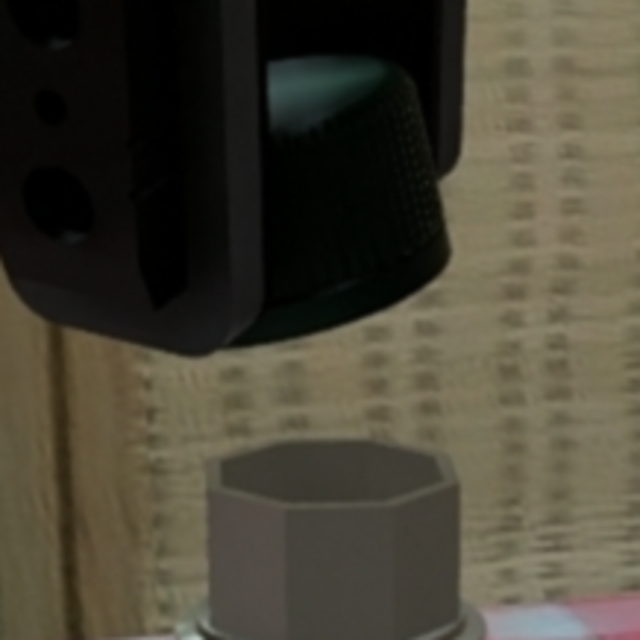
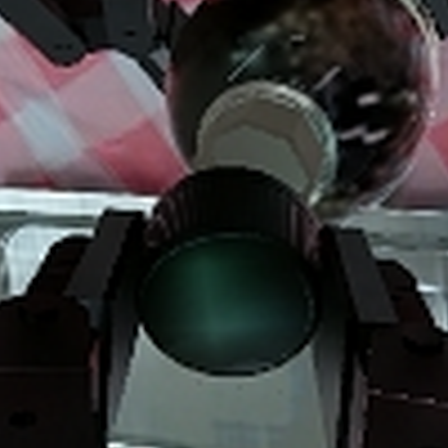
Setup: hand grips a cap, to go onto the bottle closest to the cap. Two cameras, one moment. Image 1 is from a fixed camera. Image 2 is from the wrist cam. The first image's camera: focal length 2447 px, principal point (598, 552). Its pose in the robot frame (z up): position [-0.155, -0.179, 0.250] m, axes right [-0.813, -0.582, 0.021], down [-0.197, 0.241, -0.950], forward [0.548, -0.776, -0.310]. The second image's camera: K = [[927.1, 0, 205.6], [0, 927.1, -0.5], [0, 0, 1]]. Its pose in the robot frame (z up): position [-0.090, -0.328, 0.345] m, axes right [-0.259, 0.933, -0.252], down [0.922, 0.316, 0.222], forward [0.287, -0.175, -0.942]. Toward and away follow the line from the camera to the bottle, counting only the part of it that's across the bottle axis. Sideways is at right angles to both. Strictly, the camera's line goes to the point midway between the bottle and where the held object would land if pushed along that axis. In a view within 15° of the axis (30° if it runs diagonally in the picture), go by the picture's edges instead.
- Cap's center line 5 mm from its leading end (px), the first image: (277, 235)
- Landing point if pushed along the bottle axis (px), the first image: (294, 467)
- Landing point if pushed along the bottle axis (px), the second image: (252, 198)
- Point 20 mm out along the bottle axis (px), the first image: (327, 255)
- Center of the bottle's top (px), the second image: (250, 180)
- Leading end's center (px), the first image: (291, 287)
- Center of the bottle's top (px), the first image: (330, 470)

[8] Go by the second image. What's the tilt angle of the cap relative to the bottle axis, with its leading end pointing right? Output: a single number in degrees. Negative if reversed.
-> -14

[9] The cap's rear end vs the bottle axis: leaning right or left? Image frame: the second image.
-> Right
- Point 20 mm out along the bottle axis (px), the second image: (226, 229)
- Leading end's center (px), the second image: (231, 239)

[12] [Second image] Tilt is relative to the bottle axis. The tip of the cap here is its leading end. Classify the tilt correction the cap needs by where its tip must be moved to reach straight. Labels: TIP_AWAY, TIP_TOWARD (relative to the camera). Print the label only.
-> TIP_AWAY
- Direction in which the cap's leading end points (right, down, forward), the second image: [0.06, -0.37, 0.93]

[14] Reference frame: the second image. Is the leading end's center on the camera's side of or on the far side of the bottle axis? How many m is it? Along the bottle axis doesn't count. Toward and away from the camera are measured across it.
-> 0.0031 m to the far side
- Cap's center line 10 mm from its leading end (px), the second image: (229, 278)
